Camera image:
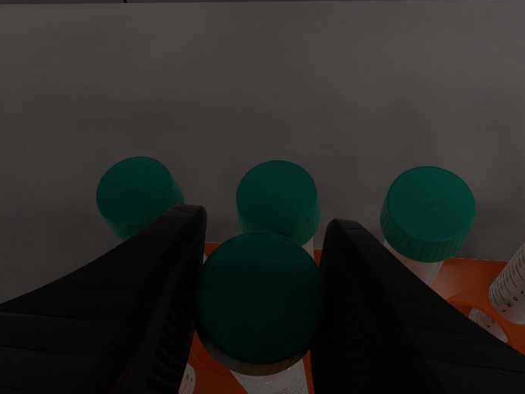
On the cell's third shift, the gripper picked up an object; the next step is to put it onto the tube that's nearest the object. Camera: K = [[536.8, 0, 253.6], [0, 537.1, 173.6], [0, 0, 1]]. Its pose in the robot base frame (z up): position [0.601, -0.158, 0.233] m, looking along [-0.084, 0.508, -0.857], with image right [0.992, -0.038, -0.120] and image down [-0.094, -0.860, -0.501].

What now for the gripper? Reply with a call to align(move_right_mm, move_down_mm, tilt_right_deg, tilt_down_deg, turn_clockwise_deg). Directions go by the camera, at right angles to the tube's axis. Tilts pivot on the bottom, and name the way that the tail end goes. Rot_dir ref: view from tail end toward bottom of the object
align(-2.5, -0.4, -9, -5, 0)
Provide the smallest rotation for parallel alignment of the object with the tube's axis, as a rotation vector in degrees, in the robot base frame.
[-6, -9, 0]
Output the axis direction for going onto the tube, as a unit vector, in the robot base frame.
[0.00, 0.00, -1.00]
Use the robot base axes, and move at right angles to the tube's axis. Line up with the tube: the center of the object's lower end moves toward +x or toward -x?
-x
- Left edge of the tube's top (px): (221,344)
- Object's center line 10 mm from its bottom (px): (260,295)
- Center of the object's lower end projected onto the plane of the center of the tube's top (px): (271,345)
